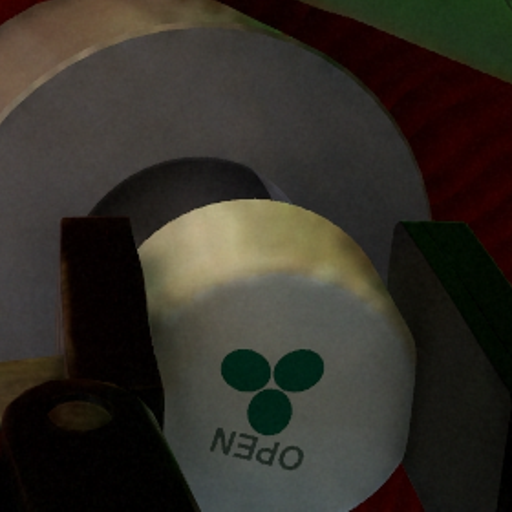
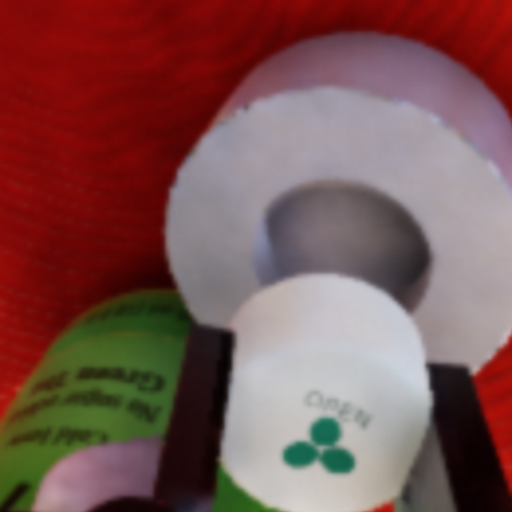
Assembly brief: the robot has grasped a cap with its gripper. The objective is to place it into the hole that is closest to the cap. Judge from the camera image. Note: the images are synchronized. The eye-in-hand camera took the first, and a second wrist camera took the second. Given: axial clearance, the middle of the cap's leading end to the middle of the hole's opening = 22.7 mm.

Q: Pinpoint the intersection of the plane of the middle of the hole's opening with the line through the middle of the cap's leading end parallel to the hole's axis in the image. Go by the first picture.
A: (177, 263)
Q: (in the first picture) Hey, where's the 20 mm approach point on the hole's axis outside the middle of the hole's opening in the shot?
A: (246, 342)
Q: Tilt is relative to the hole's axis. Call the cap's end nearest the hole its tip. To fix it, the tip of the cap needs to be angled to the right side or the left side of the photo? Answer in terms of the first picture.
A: It needs to be angled to the left side.
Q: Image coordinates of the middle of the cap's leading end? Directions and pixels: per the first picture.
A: (243, 328)
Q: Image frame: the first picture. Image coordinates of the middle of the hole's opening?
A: (188, 283)
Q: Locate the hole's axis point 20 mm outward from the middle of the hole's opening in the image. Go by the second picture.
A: (318, 329)
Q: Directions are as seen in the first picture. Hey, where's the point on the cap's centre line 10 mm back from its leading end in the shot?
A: (258, 370)
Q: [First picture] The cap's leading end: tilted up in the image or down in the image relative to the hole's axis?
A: up
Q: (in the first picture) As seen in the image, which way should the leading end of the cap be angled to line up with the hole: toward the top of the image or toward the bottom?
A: bottom
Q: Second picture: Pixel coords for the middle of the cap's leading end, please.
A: (321, 357)
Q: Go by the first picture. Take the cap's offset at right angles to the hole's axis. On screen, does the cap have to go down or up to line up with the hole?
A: Down
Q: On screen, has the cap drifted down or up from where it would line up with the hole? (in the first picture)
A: Up
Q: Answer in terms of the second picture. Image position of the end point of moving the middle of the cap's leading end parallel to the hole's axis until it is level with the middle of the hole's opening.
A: (345, 275)
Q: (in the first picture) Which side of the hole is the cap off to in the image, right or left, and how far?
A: Left, 1.4 mm
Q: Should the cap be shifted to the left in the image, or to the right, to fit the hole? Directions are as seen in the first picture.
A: It should be shifted to the right.
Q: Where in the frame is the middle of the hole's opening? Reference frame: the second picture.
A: (339, 260)
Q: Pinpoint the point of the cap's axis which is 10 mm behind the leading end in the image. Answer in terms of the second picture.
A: (322, 400)
